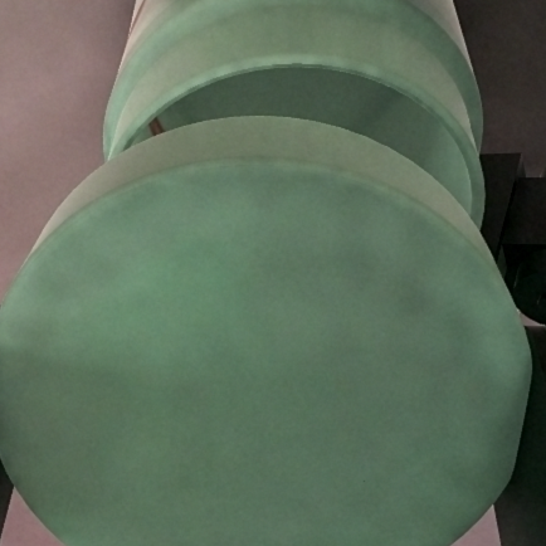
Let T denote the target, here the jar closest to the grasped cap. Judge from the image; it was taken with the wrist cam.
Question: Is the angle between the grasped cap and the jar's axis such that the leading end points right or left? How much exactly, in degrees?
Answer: 1° left
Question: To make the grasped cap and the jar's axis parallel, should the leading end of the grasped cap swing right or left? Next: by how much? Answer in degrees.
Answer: 1° right
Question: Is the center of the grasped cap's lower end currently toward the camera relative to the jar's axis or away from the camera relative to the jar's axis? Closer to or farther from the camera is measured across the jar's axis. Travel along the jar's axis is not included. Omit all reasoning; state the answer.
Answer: away
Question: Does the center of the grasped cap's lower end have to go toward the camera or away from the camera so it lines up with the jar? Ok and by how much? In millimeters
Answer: 5.4 mm toward
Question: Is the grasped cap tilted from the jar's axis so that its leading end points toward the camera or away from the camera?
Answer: away
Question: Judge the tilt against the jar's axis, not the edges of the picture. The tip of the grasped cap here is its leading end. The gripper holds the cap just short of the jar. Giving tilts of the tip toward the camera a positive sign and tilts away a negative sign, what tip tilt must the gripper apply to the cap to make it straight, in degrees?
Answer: +17°
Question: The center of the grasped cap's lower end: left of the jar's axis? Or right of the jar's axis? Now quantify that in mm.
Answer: 3.5 mm left
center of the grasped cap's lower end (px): (257, 347)
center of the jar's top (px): (289, 226)
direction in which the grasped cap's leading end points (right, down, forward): [0.06, -0.45, 0.89]
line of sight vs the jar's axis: 41°
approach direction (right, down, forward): [0.07, -0.69, 0.72]
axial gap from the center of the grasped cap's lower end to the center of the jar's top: 14.6 mm
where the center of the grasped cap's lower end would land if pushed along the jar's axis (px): (260, 259)
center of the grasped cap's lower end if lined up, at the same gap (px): (290, 315)
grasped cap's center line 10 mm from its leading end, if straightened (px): (255, 419)
